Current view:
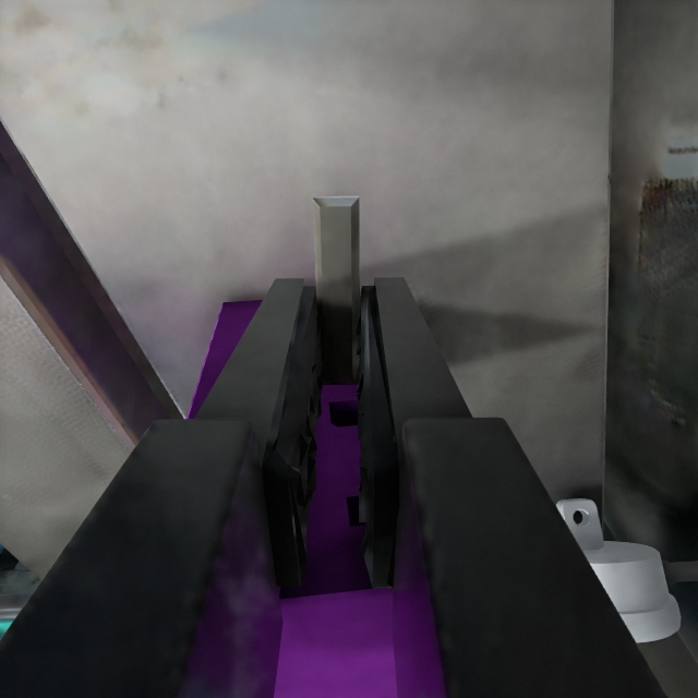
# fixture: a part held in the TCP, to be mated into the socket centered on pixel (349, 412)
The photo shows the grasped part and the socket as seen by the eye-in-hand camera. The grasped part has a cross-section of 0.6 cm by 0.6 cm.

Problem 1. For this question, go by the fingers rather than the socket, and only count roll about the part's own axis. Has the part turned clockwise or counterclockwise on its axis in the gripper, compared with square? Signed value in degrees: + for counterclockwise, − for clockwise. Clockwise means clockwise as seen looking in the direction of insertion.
-2
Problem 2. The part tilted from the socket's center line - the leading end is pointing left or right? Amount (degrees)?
Left, 1°
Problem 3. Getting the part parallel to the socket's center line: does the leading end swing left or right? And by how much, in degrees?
Right, 1°
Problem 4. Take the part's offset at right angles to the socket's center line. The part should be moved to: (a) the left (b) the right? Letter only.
b
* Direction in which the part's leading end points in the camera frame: [0.01, 0.93, 0.35]
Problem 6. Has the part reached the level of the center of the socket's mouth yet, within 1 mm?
No
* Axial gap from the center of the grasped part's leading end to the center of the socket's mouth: 16.7 mm
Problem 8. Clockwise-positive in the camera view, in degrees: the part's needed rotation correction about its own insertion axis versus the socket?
-8°
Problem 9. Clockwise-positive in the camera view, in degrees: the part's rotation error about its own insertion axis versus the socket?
8°
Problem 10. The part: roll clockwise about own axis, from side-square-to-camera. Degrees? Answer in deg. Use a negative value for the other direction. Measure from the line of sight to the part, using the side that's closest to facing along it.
4
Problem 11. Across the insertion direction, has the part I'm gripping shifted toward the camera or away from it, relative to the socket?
It has shifted toward the camera.
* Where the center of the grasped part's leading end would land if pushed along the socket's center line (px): [344, 459]
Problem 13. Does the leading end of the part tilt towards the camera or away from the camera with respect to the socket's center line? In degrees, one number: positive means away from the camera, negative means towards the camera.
-10
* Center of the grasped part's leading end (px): [340, 379]
